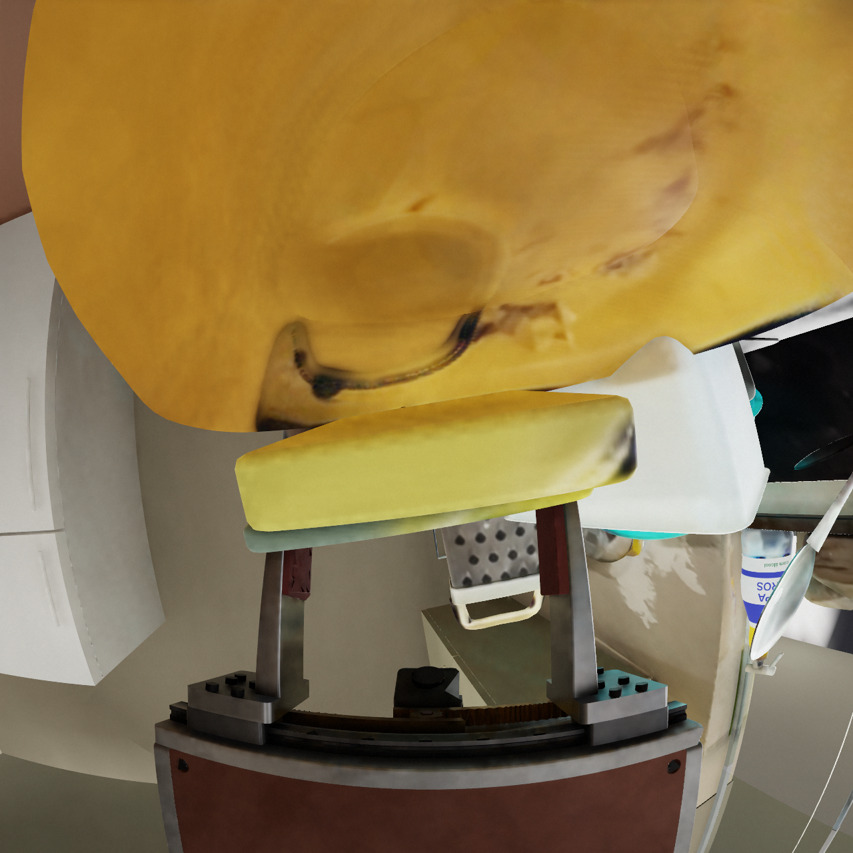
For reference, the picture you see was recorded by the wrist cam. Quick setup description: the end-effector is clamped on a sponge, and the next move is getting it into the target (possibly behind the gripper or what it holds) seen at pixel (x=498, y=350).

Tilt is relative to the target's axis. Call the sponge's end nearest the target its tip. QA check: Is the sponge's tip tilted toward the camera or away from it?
The tip is tilted 10° toward the camera.
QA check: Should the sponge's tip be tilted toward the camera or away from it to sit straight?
The tip should be tilted 10° away from the camera.
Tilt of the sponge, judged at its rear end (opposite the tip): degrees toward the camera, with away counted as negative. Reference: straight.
-10°
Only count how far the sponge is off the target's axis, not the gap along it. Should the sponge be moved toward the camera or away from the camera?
toward the camera
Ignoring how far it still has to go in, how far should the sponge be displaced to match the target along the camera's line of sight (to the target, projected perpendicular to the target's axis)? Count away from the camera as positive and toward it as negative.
-11.4 mm
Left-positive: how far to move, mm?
-24.2 mm
